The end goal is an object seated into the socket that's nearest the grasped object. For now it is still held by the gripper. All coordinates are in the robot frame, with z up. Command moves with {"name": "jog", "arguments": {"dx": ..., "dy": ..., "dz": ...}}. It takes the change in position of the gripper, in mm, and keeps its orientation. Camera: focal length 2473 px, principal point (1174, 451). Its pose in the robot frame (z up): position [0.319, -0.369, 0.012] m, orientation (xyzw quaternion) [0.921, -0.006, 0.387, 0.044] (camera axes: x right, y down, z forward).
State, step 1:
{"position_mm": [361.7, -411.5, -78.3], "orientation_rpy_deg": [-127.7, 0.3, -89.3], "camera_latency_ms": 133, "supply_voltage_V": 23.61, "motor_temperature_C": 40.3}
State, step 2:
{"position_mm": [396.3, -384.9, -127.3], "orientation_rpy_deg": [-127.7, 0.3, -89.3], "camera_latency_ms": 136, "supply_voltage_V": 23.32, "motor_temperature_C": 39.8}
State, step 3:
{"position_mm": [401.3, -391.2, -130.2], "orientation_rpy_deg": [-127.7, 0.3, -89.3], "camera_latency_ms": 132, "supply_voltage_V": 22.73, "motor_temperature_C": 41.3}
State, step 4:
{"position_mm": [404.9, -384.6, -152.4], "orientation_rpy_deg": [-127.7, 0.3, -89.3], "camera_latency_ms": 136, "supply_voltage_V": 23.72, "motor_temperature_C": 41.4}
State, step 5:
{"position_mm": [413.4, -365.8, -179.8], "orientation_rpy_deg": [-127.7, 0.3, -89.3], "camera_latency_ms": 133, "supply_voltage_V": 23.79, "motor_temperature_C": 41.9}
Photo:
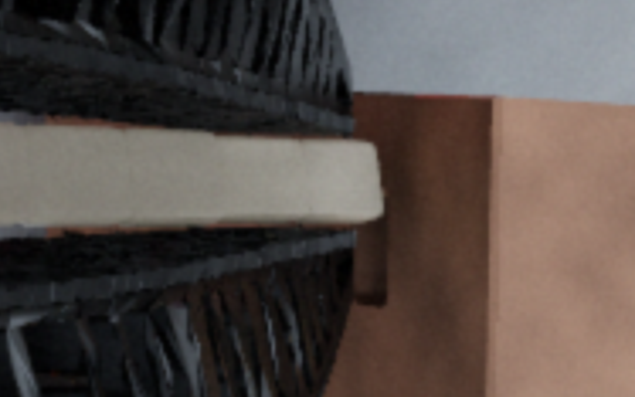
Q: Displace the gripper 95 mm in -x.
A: {"name": "jog", "arguments": {"dx": -95.0, "dy": 0.0, "dz": 0.0}}

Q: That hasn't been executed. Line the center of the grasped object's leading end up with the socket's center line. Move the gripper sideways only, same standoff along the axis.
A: {"name": "jog", "arguments": {"dx": 0.0, "dy": -5.3, "dz": -2.8}}

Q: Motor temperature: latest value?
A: 41.9 C
